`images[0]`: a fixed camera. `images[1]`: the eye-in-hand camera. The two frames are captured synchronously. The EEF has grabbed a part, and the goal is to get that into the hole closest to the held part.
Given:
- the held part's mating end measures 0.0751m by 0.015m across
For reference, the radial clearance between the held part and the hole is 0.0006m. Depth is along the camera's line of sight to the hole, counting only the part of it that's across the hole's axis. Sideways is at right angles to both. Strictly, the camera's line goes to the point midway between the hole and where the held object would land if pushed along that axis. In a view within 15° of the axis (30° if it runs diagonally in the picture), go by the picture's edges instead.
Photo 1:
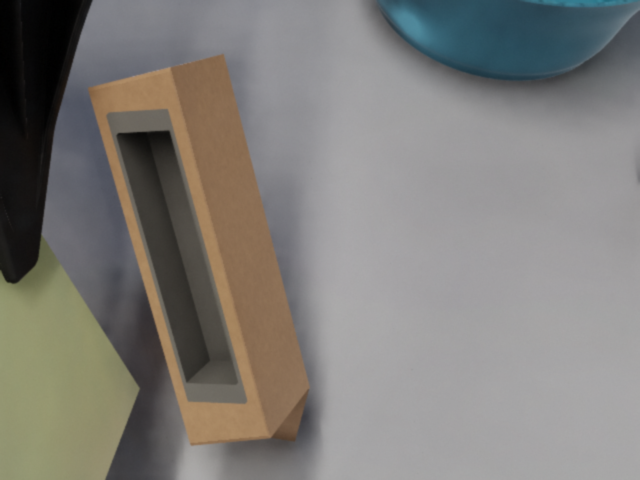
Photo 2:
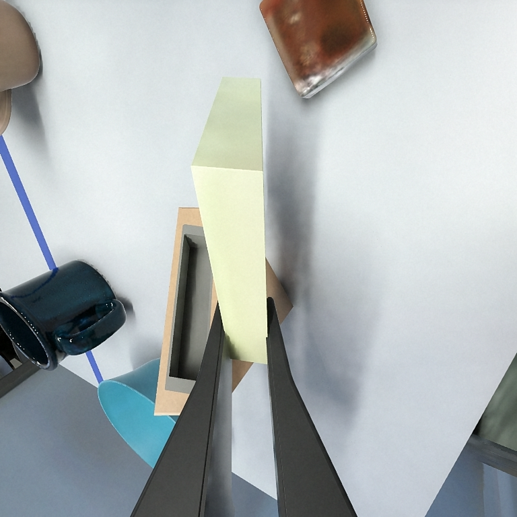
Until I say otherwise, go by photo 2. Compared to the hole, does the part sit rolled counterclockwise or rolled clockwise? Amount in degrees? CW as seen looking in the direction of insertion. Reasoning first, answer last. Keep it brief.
Across its leading end, its midline runs from (234, 288) to (266, 288)
Matched to the hole, that would run from (234, 288) to (266, 288)
So it's rolled about 0°
Answer: 0°

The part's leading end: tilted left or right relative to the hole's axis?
Left

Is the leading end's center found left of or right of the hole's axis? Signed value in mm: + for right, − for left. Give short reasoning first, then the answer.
Leading end at (250, 288), hole at (193, 300)
Gap along the axis ≈ 17.3 mm
Pushed straight in, it lands at (250, 299)
Its miss has a component of 55.4 px right
Scale that way ≈ 1.99 px/mm
Offset = 55.4 / 1.99 = 27.8 mm
Answer: +27.8

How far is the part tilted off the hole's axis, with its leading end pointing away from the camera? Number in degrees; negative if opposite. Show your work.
Leading end at (250, 288)
50 mm back along its center line: (248, 192)
If it were straight, that would be at (250, 239)
The difference has a component of 52.5 px away from the camera
At about 2.68 px/mm, that's 52.5 / 2.68 = 19.6 mm
Its back end leans asin(19.6 / 50) = 23° that way, so its leading end points towards the camera
Answer: -23
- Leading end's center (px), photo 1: (58, 298)
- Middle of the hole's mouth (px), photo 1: (178, 261)
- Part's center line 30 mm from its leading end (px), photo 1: (15, 380)
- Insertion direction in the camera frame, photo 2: [-0.02, 0.39, 0.92]
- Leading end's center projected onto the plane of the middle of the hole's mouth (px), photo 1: (90, 279)

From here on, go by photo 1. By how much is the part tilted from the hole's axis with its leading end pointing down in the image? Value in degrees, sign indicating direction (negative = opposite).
-23

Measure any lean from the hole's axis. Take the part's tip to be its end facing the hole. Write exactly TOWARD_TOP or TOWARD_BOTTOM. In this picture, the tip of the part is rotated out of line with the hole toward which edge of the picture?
TOWARD_TOP
